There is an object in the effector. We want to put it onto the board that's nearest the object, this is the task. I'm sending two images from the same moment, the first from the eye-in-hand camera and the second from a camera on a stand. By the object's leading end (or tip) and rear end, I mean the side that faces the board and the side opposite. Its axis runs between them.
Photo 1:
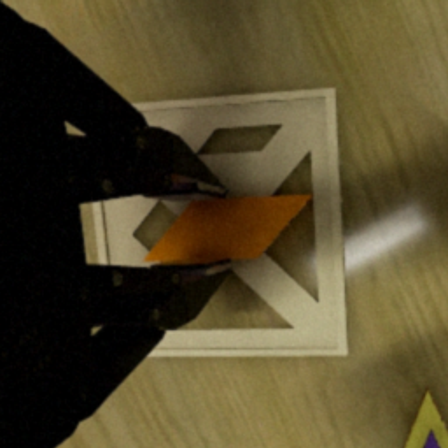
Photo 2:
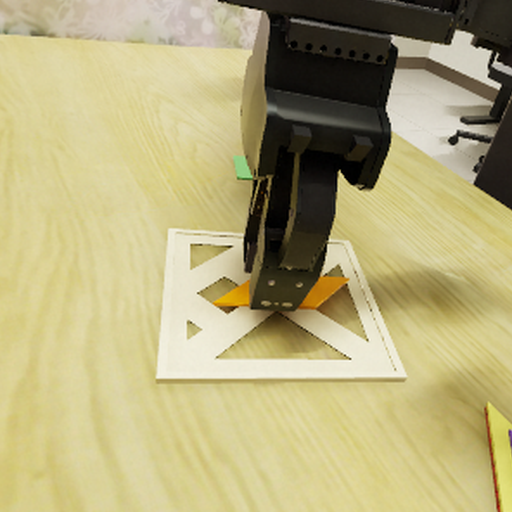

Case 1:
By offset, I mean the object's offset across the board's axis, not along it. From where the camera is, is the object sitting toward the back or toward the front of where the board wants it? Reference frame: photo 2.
back
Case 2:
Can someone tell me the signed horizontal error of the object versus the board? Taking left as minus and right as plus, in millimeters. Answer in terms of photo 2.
+7 mm
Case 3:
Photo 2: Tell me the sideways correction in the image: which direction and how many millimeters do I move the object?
Left, 7 mm
